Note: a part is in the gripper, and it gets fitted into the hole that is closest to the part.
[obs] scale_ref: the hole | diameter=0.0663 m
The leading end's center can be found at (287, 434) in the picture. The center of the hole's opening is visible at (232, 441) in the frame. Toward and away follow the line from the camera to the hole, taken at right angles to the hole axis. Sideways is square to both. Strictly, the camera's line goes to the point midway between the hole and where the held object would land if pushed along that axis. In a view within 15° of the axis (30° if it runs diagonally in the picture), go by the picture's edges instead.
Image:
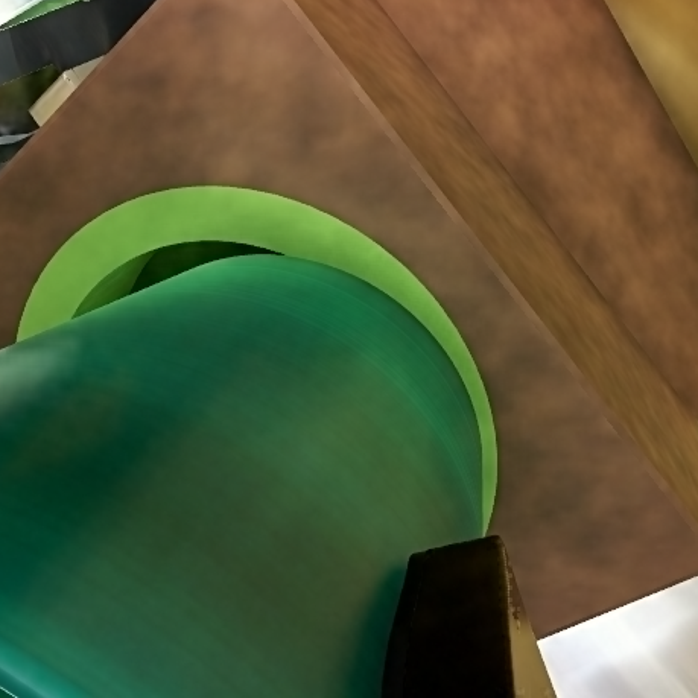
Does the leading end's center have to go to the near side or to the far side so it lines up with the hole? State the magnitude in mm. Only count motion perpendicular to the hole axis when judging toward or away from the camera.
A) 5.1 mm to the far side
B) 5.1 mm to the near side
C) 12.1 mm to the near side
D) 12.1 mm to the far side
D

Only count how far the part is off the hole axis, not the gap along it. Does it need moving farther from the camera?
Yes.

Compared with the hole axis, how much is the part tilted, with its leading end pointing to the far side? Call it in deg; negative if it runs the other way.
-1

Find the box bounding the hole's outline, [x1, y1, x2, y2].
[53, 241, 439, 614]

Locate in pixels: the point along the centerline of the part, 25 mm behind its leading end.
(222, 530)

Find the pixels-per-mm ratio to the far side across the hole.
5.1

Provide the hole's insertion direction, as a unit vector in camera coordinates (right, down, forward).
[0.35, -0.35, 0.87]

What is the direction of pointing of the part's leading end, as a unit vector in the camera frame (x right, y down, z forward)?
[0.34, -0.36, 0.87]

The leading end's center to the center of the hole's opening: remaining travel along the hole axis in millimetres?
7.0 mm

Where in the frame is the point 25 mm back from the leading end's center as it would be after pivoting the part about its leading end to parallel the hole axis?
(221, 526)

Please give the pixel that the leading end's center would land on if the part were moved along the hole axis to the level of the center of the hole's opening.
(301, 414)
